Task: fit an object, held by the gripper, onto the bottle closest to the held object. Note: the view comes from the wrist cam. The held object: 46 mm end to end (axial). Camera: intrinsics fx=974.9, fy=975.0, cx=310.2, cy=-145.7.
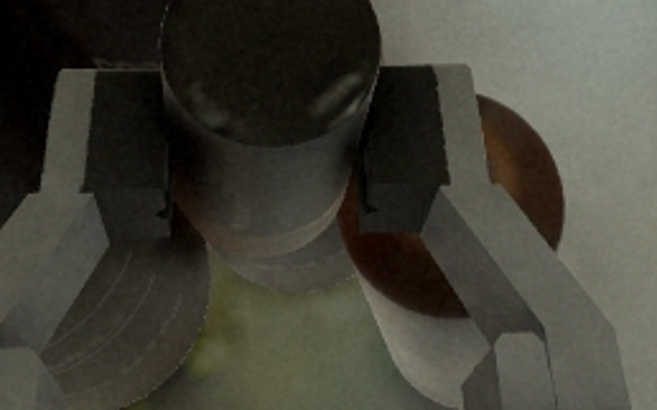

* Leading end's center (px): [260, 168]
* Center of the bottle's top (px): [444, 181]
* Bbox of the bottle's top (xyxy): [370, 110, 519, 258]
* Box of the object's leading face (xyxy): [173, 87, 347, 259]
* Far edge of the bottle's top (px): [416, 114]
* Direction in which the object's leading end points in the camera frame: [-0.07, 0.60, 0.79]
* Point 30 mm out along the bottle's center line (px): [432, 114]
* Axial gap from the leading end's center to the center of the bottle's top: 30.5 mm
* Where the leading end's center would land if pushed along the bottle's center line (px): [295, 229]
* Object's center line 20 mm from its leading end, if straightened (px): [231, 117]
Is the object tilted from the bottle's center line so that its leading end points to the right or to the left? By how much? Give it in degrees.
12° left
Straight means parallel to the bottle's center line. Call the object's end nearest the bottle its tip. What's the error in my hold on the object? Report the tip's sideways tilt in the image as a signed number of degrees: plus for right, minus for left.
-12°
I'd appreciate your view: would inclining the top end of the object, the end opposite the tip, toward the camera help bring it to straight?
No
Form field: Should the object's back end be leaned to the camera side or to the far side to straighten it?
The back end should be leaned 5° to the far side.
